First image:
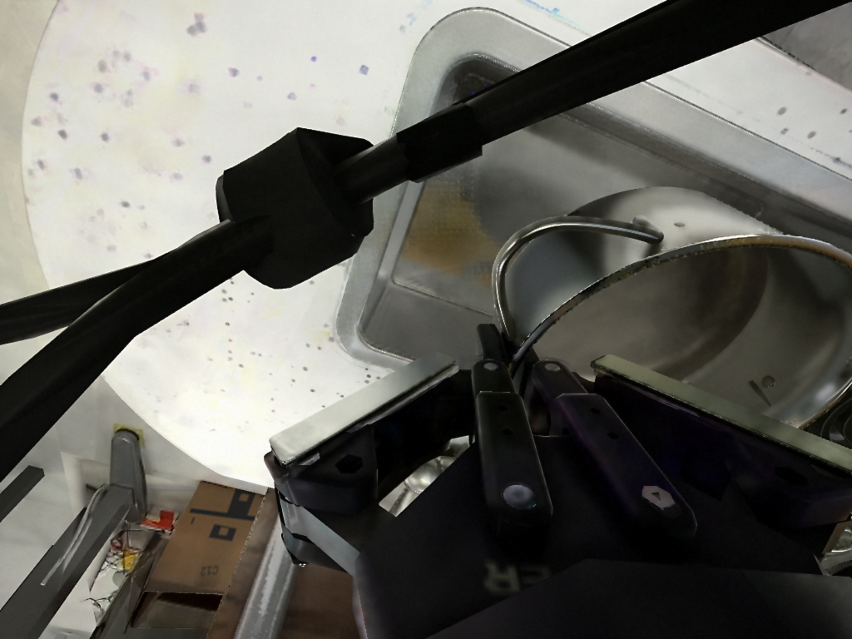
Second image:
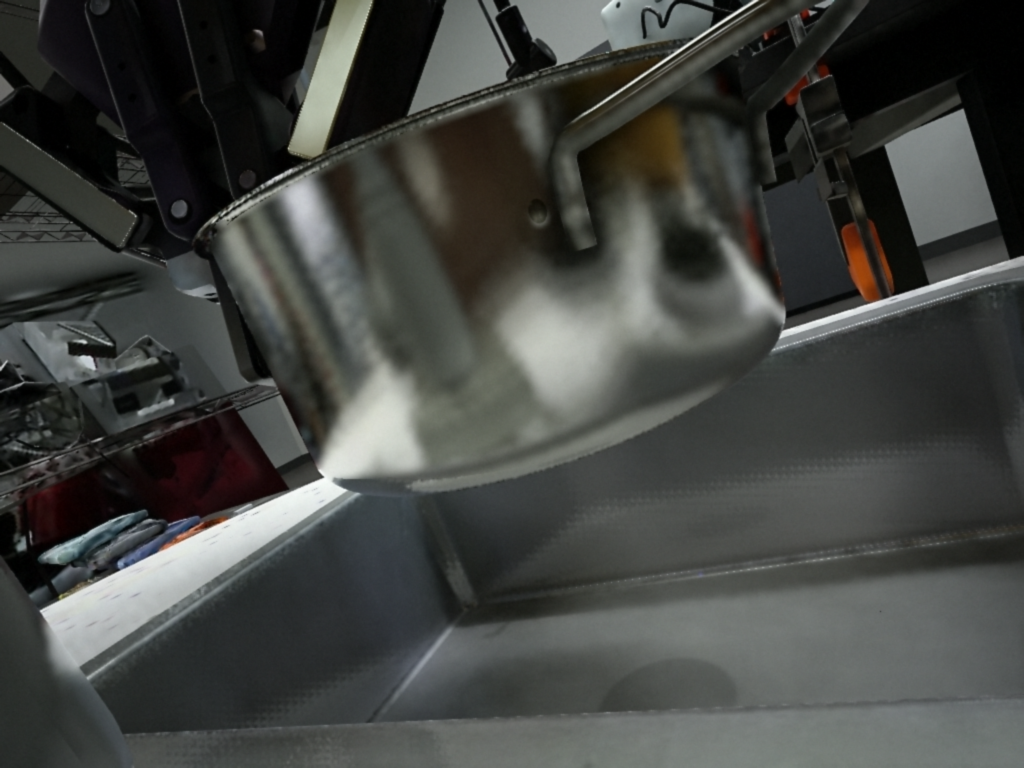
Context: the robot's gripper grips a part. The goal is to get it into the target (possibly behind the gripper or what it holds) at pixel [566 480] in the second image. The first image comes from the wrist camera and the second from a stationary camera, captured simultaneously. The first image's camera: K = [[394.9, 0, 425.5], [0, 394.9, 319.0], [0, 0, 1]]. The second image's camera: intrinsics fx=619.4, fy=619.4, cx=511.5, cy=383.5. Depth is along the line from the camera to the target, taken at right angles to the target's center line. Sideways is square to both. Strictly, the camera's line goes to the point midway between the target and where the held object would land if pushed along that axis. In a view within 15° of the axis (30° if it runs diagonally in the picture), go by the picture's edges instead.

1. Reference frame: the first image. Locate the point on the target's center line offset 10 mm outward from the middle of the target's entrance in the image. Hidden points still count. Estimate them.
[596, 309]
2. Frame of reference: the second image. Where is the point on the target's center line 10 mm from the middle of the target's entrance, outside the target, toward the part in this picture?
[551, 443]
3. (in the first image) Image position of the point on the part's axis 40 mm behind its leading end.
[647, 355]
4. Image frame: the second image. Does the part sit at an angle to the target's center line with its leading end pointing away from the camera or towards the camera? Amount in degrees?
away, 4°
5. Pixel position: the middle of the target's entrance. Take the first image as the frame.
[590, 298]
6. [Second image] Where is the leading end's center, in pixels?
[550, 405]
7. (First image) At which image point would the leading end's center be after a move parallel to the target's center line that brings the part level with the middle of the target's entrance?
[599, 281]
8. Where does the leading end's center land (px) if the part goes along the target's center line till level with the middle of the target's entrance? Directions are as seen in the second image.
[574, 465]
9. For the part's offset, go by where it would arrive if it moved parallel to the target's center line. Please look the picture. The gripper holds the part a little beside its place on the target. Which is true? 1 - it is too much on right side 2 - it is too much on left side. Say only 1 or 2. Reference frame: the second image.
1
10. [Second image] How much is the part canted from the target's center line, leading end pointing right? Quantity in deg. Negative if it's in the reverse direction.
-3
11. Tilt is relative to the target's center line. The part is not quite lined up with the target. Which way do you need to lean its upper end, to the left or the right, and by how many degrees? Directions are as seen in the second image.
To the left, 3°
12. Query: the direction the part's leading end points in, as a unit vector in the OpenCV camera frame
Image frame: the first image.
[-0.01, -0.62, 0.78]
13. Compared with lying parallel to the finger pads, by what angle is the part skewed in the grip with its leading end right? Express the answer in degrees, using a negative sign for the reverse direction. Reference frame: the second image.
-2
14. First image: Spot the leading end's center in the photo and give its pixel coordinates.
[610, 299]
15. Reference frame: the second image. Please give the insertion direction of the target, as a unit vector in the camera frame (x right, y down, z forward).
[0.38, 0.92, 0.11]
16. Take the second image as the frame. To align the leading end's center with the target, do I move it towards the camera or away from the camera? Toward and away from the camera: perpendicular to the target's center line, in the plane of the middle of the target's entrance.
towards
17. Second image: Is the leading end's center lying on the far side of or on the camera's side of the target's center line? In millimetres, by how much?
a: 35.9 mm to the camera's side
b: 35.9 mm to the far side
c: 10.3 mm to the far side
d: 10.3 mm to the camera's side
c
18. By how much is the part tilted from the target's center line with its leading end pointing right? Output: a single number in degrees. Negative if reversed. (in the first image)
-1
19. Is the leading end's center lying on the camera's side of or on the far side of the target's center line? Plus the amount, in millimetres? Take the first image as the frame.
camera's side, 7.1 mm
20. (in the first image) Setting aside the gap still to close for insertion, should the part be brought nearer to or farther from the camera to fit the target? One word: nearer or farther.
farther
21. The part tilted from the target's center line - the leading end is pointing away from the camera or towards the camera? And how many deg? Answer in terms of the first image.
towards, 5°
